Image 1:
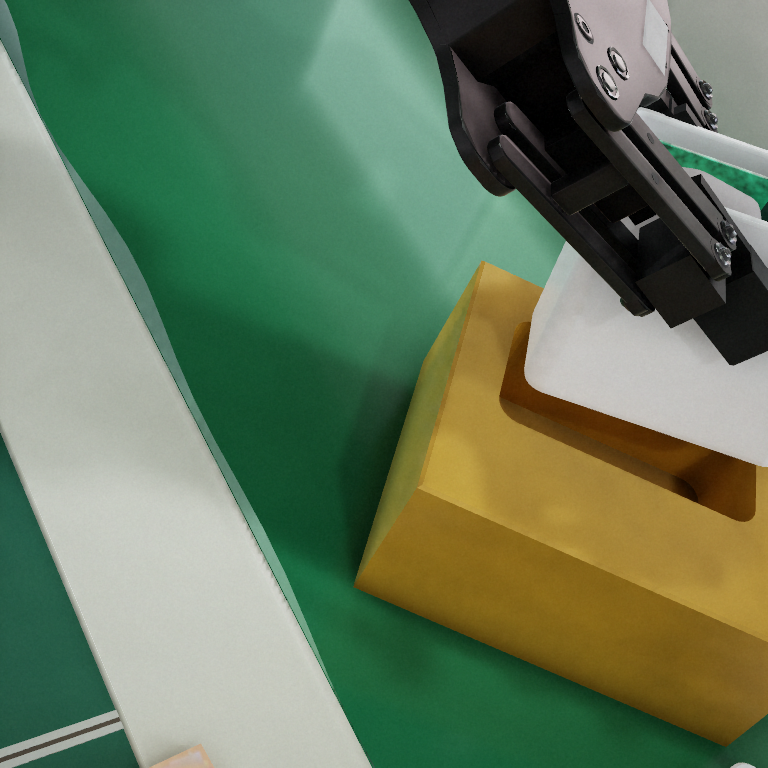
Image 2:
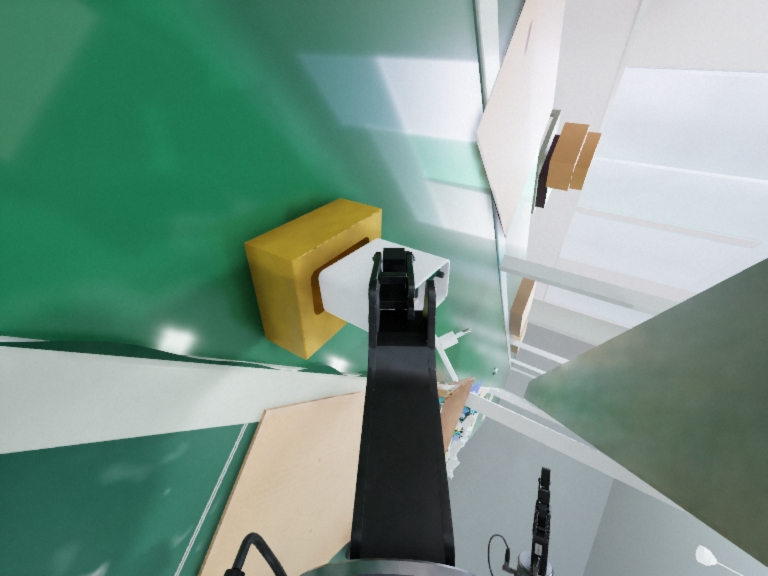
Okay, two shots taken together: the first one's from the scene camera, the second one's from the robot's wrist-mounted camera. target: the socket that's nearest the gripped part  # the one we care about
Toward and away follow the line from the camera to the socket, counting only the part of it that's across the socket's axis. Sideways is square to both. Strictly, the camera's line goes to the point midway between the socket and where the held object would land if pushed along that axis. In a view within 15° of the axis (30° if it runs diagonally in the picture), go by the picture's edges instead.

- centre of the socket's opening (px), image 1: [633, 418]
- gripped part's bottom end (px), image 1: [651, 388]
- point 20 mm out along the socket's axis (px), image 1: [678, 361]
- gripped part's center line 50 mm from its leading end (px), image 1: [753, 208]
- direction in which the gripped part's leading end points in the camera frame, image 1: [-0.27, 0.71, 0.65]
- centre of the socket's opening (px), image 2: [343, 274]
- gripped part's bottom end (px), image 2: [352, 272]
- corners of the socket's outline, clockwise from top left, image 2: [309, 273], [369, 234], [369, 274], [315, 318]
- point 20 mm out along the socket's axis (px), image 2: [368, 283]
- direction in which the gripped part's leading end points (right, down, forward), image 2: [-0.79, -0.31, 0.52]
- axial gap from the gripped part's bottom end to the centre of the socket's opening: 7.2 mm
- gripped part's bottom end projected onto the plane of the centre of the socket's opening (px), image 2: [343, 269]
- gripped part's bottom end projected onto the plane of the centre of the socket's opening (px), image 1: [635, 408]

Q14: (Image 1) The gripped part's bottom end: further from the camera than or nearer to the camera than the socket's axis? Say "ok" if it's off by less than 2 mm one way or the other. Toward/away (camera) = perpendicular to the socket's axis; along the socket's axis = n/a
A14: further

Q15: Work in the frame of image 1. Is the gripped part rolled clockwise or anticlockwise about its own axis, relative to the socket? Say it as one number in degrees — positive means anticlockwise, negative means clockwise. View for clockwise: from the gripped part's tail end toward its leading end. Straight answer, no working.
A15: 1

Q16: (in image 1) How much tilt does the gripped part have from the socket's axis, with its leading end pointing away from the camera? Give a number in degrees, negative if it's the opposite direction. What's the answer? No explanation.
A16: -1

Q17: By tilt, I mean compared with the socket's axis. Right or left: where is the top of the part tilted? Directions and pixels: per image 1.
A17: left

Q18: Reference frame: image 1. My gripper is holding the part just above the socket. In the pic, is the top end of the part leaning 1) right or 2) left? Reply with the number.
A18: 2

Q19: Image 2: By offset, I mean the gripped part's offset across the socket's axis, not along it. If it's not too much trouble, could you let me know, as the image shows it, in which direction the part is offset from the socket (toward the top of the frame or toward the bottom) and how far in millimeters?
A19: Toward the top of the frame, 3.0 mm

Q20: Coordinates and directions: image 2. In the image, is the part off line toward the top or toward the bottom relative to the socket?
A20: Toward the top

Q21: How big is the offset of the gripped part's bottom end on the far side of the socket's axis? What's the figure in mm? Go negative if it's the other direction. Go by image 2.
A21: -2.1

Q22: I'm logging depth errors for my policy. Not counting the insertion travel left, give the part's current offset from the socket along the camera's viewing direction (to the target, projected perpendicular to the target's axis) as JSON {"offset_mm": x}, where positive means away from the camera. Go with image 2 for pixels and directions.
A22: {"offset_mm": -2.1}
